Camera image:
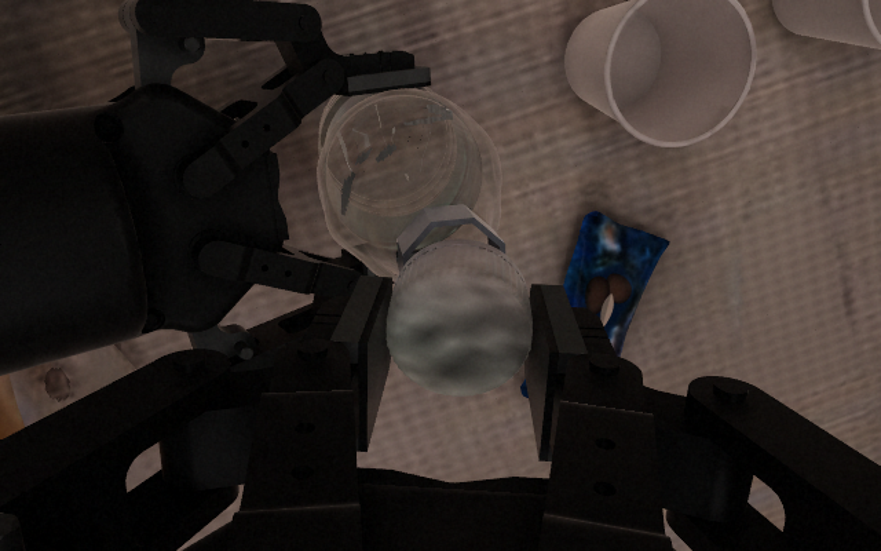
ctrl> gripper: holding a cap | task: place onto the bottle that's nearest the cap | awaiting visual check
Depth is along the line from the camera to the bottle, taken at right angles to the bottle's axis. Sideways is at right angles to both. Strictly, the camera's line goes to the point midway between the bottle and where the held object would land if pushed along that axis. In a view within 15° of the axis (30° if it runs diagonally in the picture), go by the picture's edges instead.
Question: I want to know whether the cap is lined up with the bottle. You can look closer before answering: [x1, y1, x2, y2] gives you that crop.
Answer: [310, 180, 580, 450]
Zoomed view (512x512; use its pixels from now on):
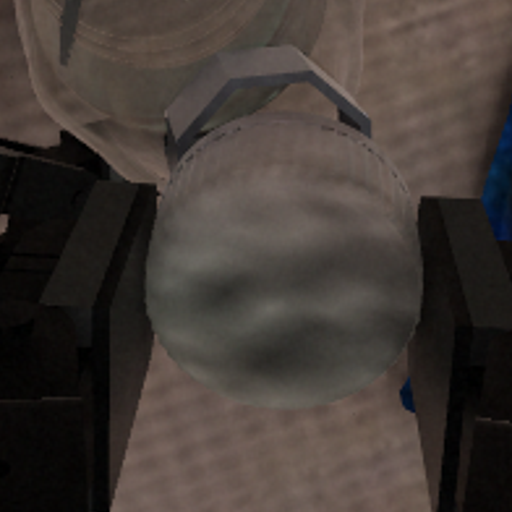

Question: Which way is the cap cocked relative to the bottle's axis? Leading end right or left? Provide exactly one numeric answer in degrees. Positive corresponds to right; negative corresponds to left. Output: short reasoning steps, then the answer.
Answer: Leading end at (286, 228)
10 mm back along its center line: (284, 268)
If it were straight, that would be at (301, 259)
The difference has a component of 19.7 px left
At about 8.66 px/mm, that's 19.7 / 8.66 = 2.3 mm
Its tail end leans asin(2.3 / 10) = 13° that way, so its leading end points right
So: 13

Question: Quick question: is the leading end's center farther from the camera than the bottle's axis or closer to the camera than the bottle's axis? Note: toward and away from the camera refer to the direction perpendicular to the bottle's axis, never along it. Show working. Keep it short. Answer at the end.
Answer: Leading end at (286, 228), bottle at (276, 168)
Gap along the axis ≈ 4.8 mm
Pushed straight on, it lands at (279, 214)
Its miss has a component of 42.1 px farther from the camera
Scale that way ≈ 7.43 px/mm
Offset = 42.1 / 7.43 = 5.7 mm
So: farther
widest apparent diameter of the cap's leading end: 256 px
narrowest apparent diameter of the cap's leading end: 226 px
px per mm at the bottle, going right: 8.1
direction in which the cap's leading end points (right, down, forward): [0.05, -0.43, 0.90]
